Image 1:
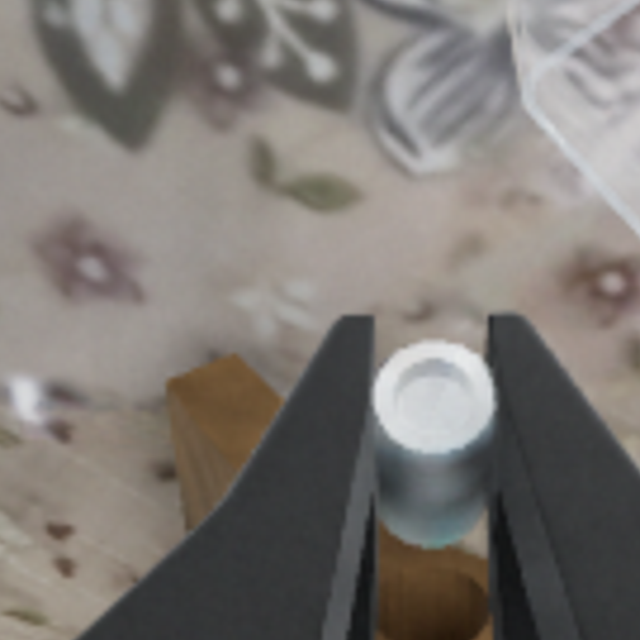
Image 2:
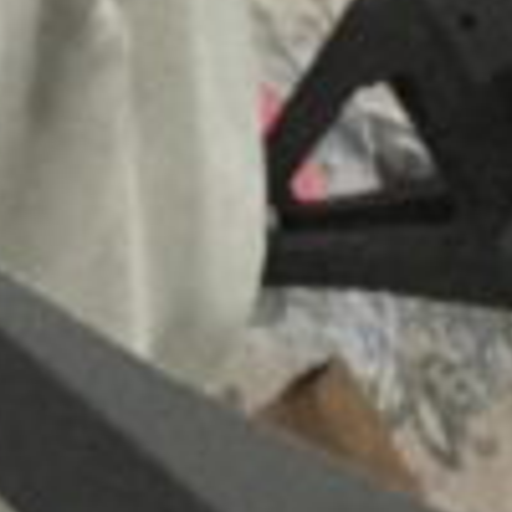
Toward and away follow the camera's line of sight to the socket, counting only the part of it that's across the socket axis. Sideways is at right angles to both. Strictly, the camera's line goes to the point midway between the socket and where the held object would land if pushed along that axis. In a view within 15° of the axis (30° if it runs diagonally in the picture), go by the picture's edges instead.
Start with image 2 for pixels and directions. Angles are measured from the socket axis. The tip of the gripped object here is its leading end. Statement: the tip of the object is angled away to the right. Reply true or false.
false

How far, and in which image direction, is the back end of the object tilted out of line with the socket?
22° to the right

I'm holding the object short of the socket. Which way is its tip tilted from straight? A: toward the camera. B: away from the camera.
B

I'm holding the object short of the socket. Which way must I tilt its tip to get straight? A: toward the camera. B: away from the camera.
A

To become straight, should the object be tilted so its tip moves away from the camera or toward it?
It should be tilted so its tip moves toward the camera.
